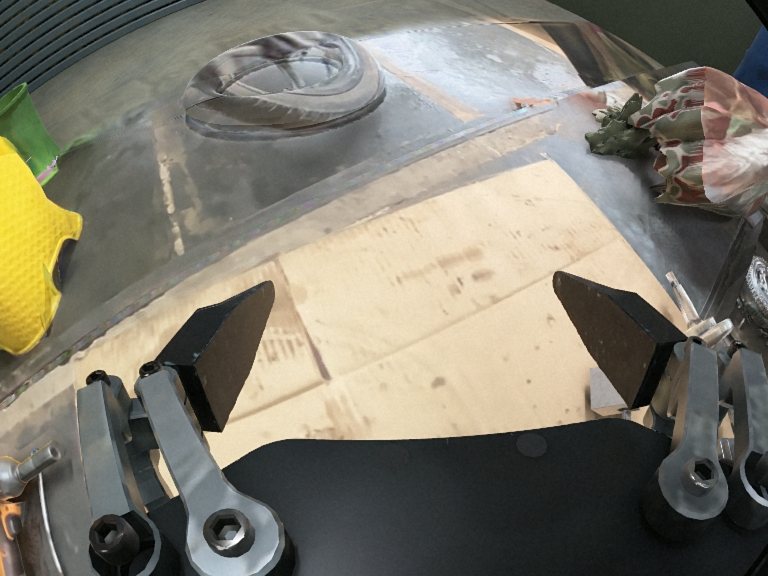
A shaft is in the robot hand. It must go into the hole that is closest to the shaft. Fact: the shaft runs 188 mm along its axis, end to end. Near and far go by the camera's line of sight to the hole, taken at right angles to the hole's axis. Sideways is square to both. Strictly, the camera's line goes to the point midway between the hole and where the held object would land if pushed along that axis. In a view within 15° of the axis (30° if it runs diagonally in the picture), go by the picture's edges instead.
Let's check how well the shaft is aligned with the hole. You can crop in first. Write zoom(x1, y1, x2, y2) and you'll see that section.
zoom(580, 370, 680, 470)
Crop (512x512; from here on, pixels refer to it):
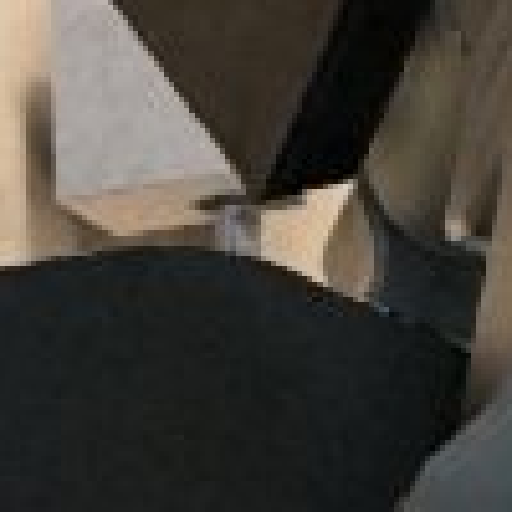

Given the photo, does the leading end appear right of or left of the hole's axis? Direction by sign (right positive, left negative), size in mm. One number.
1.4

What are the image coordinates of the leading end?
[239, 211]

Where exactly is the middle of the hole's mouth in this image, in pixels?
[231, 202]

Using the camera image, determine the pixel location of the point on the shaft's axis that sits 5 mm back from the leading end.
[240, 236]

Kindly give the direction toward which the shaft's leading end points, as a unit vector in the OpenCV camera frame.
[0.18, -0.85, 0.50]

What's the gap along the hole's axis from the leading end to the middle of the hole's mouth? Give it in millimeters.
1.6 mm

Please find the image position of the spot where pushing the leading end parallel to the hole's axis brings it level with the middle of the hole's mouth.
[238, 202]
